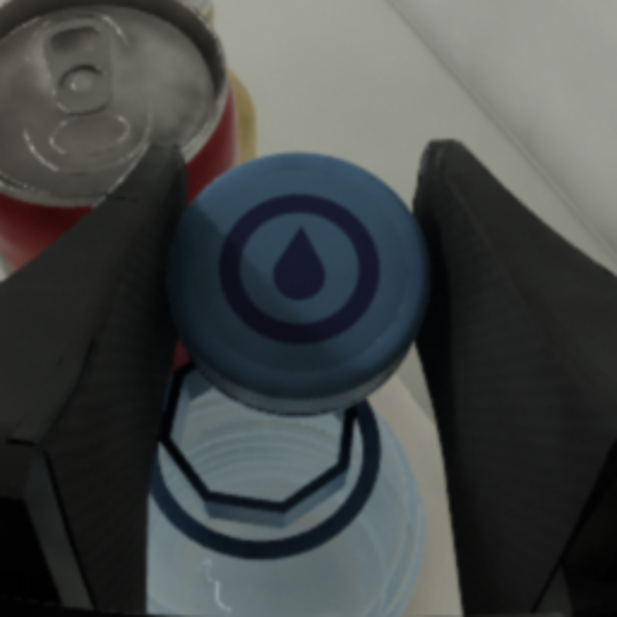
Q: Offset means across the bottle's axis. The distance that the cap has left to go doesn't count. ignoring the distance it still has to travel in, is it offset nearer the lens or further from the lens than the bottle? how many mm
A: further from the lens, 14.4 mm
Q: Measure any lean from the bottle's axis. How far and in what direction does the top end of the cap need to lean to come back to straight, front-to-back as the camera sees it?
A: 11° away from the camera
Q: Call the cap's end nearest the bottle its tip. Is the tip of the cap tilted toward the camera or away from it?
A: away
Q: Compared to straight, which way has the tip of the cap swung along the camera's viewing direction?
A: Away from the camera
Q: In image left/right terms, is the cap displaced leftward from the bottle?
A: No
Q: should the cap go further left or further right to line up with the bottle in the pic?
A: further left
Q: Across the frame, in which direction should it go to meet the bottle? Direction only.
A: left
